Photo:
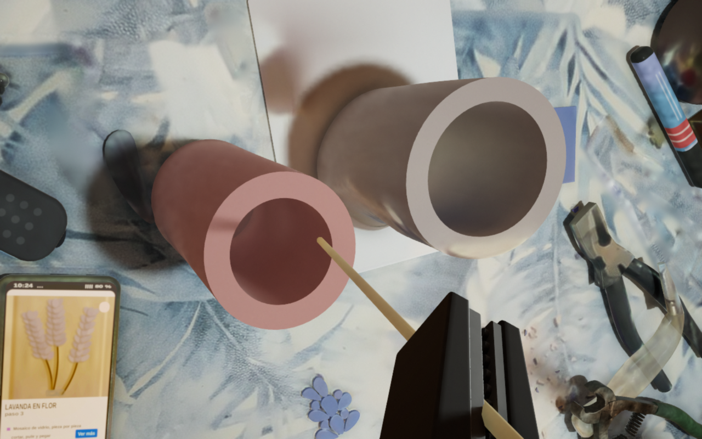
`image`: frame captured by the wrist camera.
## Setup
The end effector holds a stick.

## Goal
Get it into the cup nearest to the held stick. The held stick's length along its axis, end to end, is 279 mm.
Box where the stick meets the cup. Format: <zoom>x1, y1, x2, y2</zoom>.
<zoom>200, 150, 440, 390</zoom>
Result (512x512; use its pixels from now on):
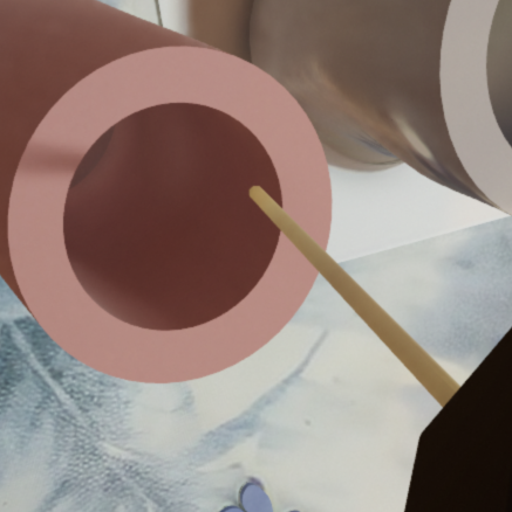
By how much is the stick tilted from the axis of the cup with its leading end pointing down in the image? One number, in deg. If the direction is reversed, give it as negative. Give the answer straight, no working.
+6
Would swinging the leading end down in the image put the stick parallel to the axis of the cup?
No
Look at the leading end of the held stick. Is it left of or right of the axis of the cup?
Right
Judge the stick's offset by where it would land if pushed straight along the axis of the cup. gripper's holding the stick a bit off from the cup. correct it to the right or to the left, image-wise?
to the left
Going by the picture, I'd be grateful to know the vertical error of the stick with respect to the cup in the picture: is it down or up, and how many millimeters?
Up, 9.8 mm
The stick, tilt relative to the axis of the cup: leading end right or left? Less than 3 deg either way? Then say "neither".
Right
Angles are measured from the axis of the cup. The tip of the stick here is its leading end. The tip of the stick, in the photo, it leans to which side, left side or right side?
right
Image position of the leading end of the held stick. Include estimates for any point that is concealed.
(256, 192)
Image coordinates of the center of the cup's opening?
(175, 217)
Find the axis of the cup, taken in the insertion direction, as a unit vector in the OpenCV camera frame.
[-0.35, -0.19, 0.91]
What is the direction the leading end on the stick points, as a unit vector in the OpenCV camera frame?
[-0.15, -0.10, 0.98]
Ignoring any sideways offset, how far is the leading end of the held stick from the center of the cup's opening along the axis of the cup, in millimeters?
21.9 mm
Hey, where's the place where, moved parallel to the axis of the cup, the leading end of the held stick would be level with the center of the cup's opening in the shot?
(226, 172)
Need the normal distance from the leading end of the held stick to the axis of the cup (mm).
15.8 mm
